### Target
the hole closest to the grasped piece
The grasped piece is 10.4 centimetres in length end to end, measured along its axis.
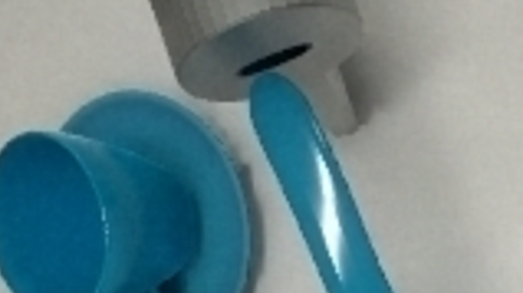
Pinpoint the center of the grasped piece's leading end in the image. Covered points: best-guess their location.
(262, 75)
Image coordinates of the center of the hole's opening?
(274, 60)
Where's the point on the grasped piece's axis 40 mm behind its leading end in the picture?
(349, 269)
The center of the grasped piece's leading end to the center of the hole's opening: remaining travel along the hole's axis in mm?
2 mm
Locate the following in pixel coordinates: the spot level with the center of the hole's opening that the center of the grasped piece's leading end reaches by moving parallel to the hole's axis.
(259, 65)
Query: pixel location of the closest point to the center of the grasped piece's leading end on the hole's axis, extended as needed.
(277, 70)
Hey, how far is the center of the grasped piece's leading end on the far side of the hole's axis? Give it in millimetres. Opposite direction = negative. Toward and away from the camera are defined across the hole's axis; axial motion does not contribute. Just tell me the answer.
0
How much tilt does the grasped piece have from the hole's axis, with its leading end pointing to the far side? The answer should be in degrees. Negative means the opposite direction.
-4
